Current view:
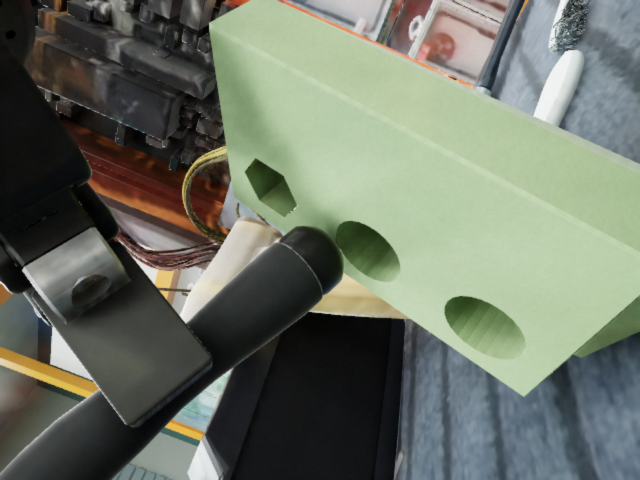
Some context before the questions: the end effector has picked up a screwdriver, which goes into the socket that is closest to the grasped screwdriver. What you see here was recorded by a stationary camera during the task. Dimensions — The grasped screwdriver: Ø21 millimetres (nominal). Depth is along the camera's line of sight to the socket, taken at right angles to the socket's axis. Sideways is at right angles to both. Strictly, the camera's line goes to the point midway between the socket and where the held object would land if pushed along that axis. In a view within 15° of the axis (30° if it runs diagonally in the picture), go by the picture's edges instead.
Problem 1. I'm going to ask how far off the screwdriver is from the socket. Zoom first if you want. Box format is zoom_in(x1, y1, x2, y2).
zoom_in(130, 110, 440, 420)
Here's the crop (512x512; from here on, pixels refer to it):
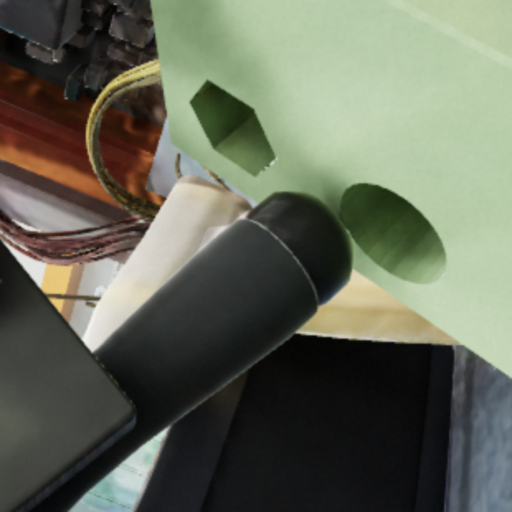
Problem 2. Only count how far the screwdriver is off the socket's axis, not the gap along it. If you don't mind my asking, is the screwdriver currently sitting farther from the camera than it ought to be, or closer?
farther
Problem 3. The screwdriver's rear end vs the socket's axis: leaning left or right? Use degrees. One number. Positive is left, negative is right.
5
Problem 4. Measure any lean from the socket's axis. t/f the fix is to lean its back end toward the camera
true
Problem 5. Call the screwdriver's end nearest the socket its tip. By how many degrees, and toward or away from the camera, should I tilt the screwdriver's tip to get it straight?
4 degrees, away from the camera.
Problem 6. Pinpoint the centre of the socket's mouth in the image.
(391, 235)
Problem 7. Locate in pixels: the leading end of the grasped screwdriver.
(328, 223)
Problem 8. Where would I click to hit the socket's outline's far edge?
(368, 256)
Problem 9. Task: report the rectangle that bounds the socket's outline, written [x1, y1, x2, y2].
[340, 182, 446, 284]
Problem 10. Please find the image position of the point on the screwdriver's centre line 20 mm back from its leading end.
(245, 292)
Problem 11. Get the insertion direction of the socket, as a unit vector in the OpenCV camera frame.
[0.62, -0.61, 0.48]
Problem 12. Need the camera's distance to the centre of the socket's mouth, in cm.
14.0 cm
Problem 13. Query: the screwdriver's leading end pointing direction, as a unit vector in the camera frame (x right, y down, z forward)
[0.71, -0.58, 0.41]
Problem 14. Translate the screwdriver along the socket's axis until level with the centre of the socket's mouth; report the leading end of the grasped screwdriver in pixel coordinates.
(339, 211)
